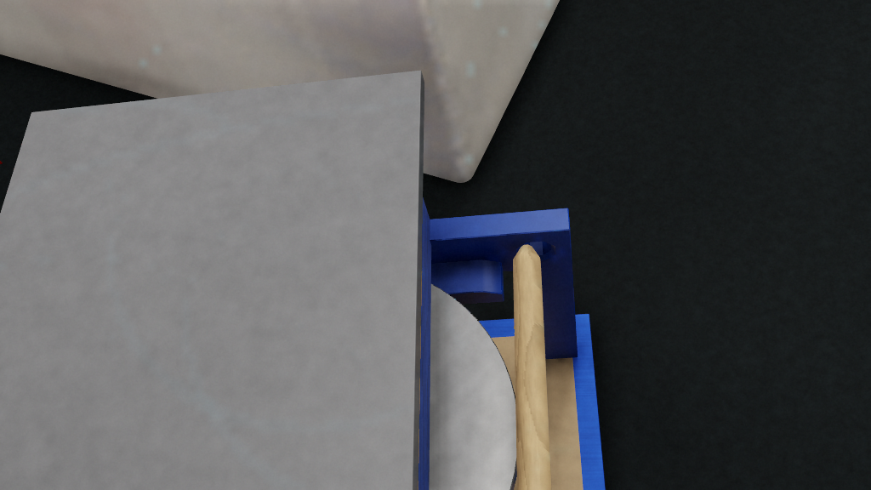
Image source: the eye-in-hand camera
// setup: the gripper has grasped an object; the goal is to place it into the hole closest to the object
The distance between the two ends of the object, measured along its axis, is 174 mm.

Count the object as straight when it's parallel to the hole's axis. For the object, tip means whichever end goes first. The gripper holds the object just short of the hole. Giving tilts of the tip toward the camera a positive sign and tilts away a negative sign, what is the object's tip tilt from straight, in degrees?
-14°

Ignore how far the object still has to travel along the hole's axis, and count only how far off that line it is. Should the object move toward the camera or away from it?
away

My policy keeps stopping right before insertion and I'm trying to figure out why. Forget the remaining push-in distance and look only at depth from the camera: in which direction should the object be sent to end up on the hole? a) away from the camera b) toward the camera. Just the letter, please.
a

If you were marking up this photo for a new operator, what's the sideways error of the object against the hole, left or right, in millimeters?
Left, 3 mm

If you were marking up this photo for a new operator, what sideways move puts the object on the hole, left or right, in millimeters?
Right, 3 mm
